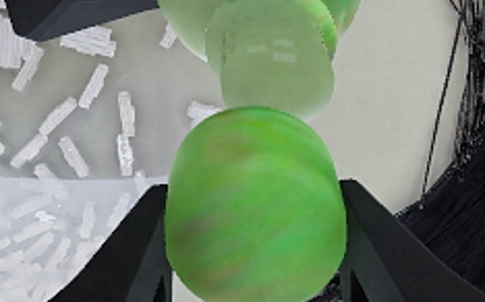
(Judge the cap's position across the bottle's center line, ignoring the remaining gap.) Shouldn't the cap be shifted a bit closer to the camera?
Yes
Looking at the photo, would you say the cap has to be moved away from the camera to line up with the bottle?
No
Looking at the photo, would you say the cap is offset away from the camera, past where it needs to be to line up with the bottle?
Yes
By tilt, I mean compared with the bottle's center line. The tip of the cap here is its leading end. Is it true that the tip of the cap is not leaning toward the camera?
Yes
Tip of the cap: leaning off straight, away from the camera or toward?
Away
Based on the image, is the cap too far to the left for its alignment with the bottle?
Yes
